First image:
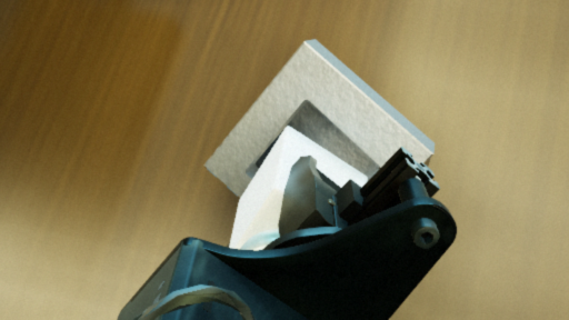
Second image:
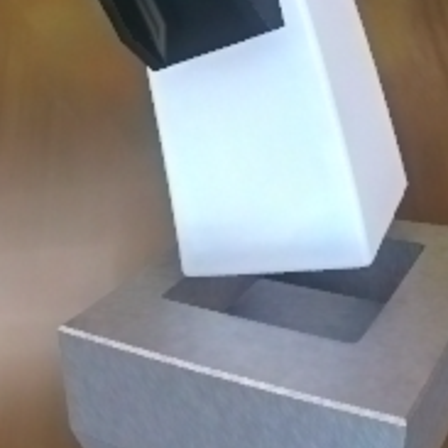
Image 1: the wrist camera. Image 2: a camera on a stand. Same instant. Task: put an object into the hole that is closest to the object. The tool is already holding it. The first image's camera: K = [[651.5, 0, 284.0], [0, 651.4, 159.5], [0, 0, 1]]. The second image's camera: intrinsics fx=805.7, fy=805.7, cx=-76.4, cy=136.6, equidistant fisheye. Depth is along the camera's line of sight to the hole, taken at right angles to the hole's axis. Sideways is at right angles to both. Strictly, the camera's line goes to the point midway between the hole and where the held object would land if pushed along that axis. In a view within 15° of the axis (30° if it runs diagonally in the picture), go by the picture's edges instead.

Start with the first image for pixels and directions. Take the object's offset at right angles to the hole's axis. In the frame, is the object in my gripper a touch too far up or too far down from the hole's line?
down

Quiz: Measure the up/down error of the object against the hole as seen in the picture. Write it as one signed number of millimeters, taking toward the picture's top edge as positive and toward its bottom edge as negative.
-6.2 mm

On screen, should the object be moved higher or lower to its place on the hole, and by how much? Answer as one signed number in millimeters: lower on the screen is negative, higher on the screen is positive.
+6.2 mm

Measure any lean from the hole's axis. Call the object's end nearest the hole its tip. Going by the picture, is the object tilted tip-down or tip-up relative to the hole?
tip-up

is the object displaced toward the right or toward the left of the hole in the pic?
toward the left

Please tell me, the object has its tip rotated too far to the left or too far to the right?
Too far to the left.

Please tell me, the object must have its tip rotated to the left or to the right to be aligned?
To the right.

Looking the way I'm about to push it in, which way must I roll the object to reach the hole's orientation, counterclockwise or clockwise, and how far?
Clockwise, 7°.

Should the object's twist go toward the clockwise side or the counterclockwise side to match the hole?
clockwise
